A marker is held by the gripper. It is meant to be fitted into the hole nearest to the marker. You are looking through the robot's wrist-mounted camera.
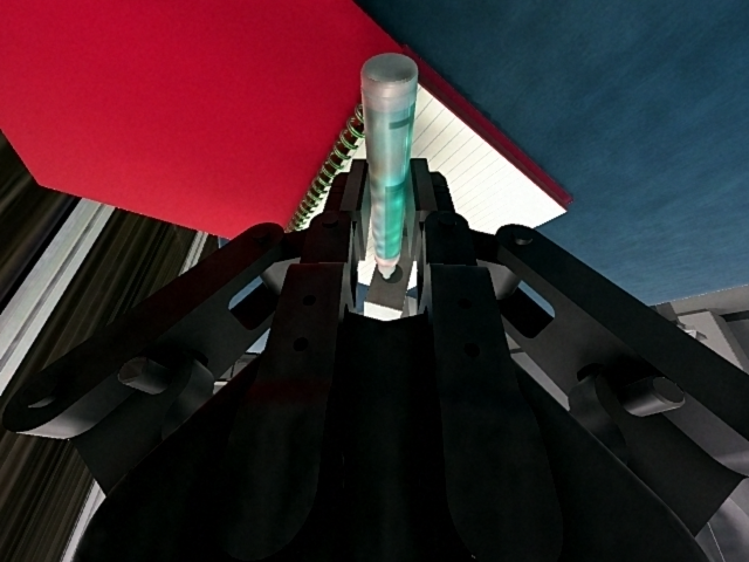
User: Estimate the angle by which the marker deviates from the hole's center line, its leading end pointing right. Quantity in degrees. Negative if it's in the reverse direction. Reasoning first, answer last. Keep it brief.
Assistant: Leading end at (386, 279)
50 mm back along its center line: (387, 240)
If it were straight, that would be at (393, 241)
The difference has a component of 6.5 px left
At about 1.73 px/mm, that's 6.5 / 1.73 = 3.8 mm
Its back end leans asin(3.8 / 50) = 4° that way, so its leading end points right
Answer: 4

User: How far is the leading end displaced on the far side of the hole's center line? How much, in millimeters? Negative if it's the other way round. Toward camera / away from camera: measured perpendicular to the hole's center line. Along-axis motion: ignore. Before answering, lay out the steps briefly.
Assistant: Leading end at (386, 279), hole at (391, 273)
Gap along the axis ≈ 6.3 mm
Pushed straight in, it lands at (386, 282)
Its miss has a component of 10.4 px closer to the camera
Scale that way ≈ 1.13 px/mm
Offset = 10.4 / 1.13 = 9.2 mm
Answer: -9.2

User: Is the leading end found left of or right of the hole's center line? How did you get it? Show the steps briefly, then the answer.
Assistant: Leading end at (386, 279), hole at (391, 273)
Gap along the axis ≈ 6.3 mm
Pushed straight in, it lands at (386, 282)
Its miss has a component of 3.7 px left
Scale that way ≈ 1.27 px/mm
Offset = 3.7 / 1.27 = 2.9 mm
Answer: left

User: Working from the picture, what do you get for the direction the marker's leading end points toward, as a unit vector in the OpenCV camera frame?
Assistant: [0.04, 0.44, 0.90]
